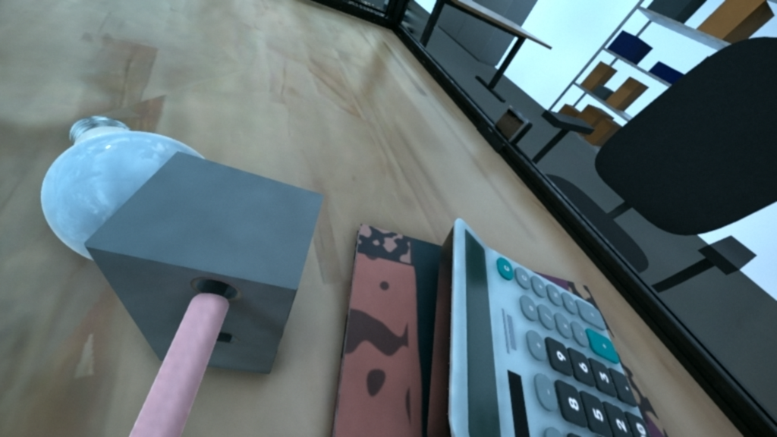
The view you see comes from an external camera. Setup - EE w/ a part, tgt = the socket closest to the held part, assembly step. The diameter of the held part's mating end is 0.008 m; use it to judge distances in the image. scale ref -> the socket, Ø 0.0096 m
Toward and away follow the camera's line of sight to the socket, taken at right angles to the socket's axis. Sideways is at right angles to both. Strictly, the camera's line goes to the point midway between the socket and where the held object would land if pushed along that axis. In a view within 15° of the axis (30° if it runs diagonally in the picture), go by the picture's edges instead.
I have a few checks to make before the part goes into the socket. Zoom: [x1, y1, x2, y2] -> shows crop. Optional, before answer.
[70, 207, 300, 437]
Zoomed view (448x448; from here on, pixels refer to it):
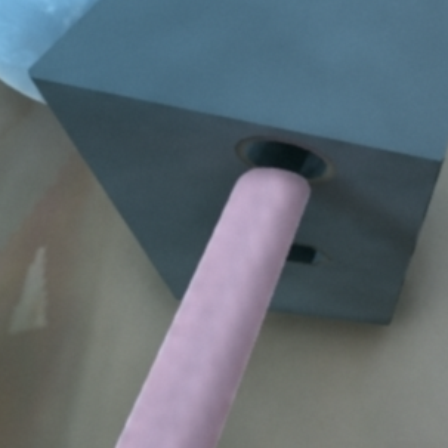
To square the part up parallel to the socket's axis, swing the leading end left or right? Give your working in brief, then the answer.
Leading end at x=280, y=173
20 mm back along its center line: x=202, y=362
If it were straight, that would be at x=186, y=358
The difference has a component of 17.3 px right
At about 11.24 px/mm, that's 17.3 / 11.24 = 1.5 mm
Its tail end leans asin(1.5 / 20) = 4° that way, so its leading end points left
Final answer: Right
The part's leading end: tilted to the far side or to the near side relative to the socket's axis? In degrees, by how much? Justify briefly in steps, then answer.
If it were straight, the part would be seen about 67° from end-on
It's seen about 77° from end-on
Its tail end leans 77 - 67 = 10° to the far side, so its leading end points to the near side
Final answer: Near side, 10°
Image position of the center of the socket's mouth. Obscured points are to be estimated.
x=287, y=160
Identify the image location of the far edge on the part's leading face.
x=276, y=180
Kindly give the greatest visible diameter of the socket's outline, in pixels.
86 px
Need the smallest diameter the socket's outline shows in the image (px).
34 px
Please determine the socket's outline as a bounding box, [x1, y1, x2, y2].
[244, 140, 327, 179]
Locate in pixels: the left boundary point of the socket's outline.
x=244, y=148
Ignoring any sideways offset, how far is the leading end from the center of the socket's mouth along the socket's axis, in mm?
1.6 mm
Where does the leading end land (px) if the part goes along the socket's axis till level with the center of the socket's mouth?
x=286, y=162
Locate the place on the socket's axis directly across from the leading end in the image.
x=281, y=172
